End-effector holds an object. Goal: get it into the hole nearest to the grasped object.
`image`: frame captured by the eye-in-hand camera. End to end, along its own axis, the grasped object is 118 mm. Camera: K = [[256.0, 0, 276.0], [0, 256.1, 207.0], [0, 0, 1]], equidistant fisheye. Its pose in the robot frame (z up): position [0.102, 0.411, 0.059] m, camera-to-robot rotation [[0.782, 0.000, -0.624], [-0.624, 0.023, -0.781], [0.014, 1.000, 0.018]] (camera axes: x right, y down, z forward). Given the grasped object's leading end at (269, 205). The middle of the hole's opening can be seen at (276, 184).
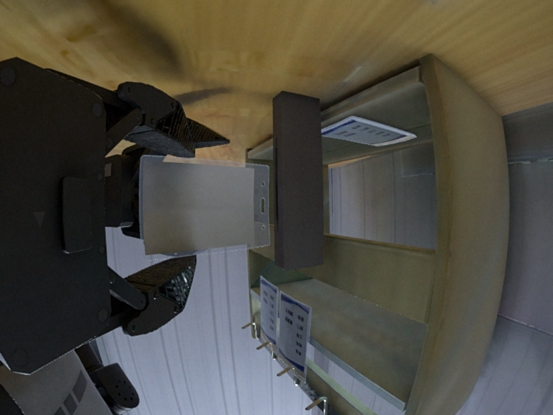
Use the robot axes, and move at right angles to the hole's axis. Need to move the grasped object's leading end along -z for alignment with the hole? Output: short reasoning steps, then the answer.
Move down in the image ≈ -19.8 mm, along [-0.03, -0.01, 1.00]
Move farther from the camera ≈ 2.4 mm, along [-0.90, -0.43, -0.03]
z: -19.8 × 1.0 + 2.4 × -0.03 = -19.9 mm
So: yes

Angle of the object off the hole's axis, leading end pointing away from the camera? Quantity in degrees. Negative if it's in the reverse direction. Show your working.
If it were straight, the object would be seen about 66° from end-on
It's seen about 50° from end-on
Its tail end leans 66 - 50 = 16° closer to the camera, so its leading end points farther from the camera
So: 16

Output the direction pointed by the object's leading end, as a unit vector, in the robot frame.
[0.17, -0.98, 0.00]
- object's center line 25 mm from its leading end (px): (247, 206)
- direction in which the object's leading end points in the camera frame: [0.75, -0.02, 0.66]
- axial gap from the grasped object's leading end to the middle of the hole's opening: 8.8 mm
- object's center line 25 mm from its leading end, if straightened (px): (243, 206)
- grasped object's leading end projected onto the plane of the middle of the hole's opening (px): (277, 205)
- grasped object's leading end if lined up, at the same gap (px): (268, 184)
